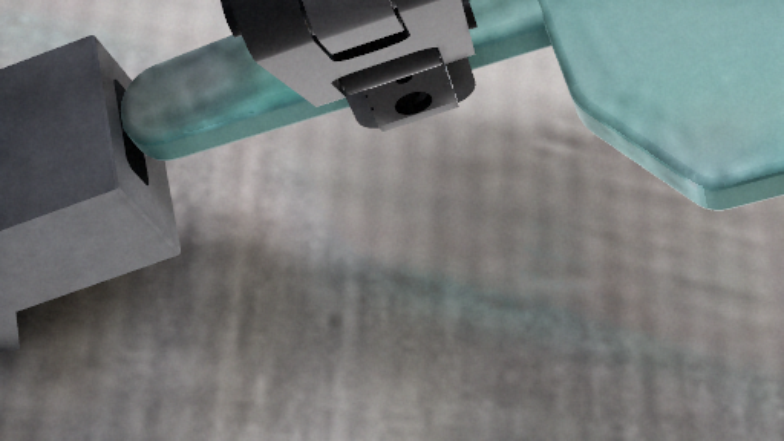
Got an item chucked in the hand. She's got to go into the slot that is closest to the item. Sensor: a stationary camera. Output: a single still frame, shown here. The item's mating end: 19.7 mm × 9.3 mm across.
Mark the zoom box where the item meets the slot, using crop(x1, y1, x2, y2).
crop(70, 30, 290, 250)
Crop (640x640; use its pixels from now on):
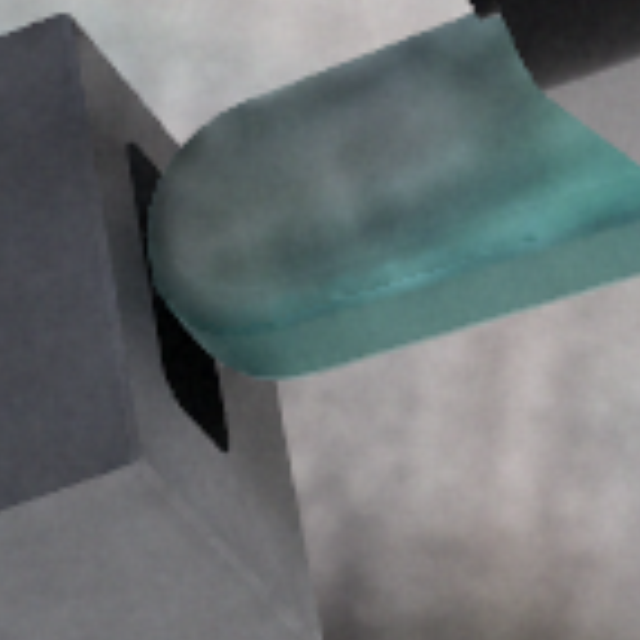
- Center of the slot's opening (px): (178, 296)
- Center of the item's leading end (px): (168, 280)
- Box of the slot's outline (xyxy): [123, 128, 233, 464]
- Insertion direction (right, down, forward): [-0.94, 0.32, 0.14]
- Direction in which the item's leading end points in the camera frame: [-0.94, 0.31, 0.14]

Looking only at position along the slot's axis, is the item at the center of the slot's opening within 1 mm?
Yes
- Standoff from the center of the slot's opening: 0.1 mm
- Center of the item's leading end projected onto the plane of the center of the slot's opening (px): (166, 280)

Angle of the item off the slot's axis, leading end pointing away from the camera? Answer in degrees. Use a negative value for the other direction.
0
